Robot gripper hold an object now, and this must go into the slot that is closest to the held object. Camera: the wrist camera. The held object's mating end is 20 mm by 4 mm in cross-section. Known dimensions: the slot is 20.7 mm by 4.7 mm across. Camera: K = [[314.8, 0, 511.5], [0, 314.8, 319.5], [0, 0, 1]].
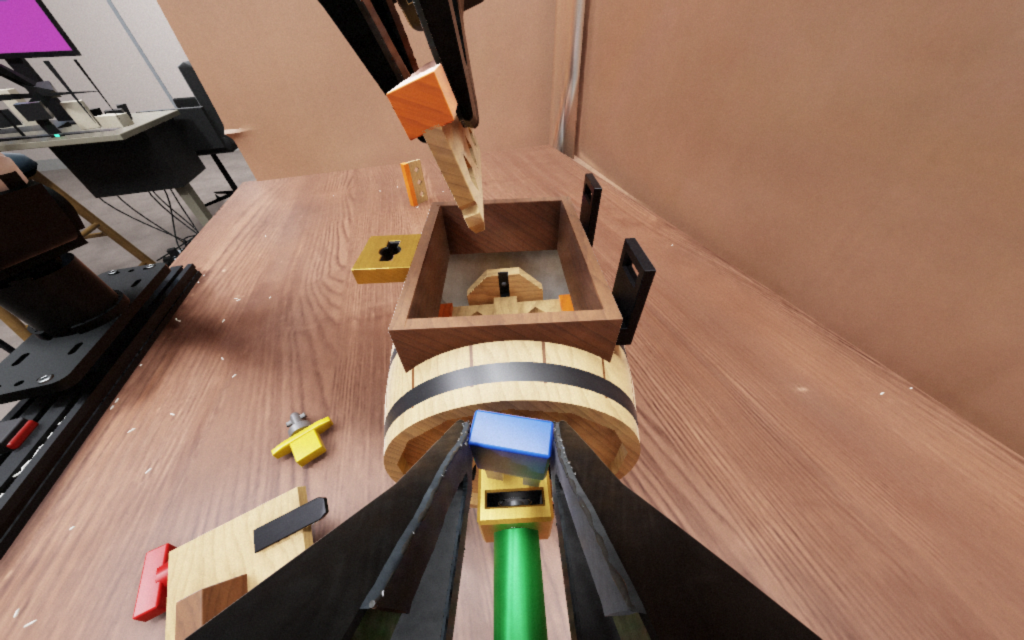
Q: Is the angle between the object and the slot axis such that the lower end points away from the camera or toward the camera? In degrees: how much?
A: 8° away

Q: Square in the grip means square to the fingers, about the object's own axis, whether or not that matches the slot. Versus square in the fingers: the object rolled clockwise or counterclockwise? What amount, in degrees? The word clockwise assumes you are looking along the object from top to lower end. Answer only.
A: 9° clockwise

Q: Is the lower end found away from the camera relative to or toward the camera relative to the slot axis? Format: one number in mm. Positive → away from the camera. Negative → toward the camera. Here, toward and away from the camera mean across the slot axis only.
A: 6.2

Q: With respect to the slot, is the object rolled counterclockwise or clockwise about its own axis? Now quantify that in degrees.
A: 12° clockwise

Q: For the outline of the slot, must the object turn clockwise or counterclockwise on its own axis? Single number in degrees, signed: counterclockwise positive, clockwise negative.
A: 12
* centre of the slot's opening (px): (514, 497)
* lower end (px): (513, 478)
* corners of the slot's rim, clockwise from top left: (486, 491), (542, 488), (543, 504), (486, 507)
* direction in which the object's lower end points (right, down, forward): [0.02, 0.63, 0.77]
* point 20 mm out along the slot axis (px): (513, 477)
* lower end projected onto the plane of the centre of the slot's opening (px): (513, 480)
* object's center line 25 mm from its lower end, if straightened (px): (512, 450)
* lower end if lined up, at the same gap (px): (514, 496)
